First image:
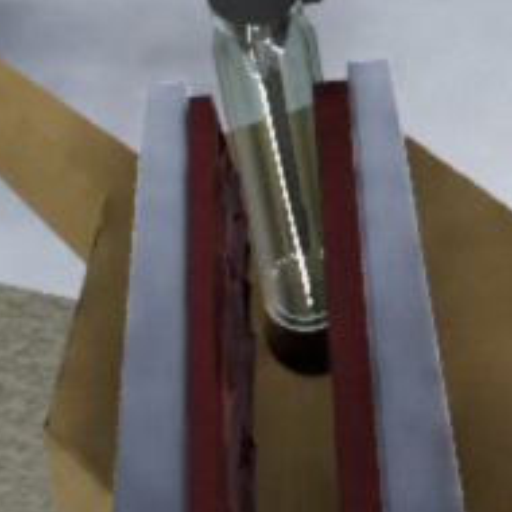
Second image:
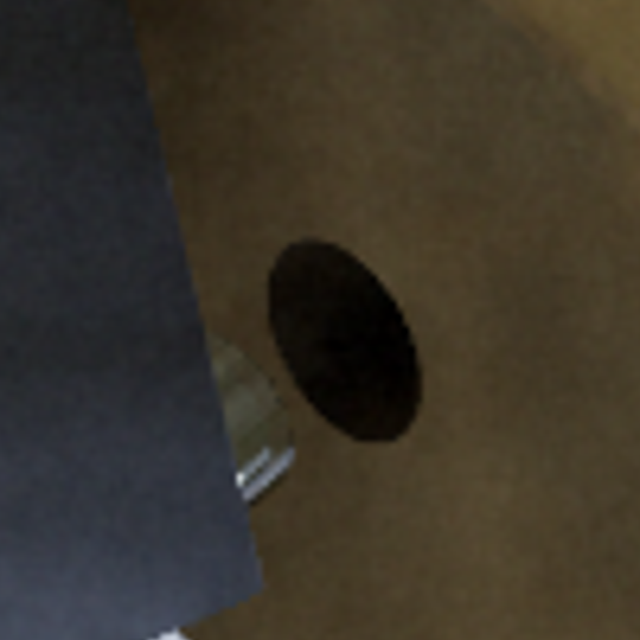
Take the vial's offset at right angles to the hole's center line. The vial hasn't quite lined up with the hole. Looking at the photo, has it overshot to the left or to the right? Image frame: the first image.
It has overshot to the left.
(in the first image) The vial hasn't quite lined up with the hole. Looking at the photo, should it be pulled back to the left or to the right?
It should be pulled back to the right.
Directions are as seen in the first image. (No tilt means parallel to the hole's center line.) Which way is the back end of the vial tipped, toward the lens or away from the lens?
Away from the lens
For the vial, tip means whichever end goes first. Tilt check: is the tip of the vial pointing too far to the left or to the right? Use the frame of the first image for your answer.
right
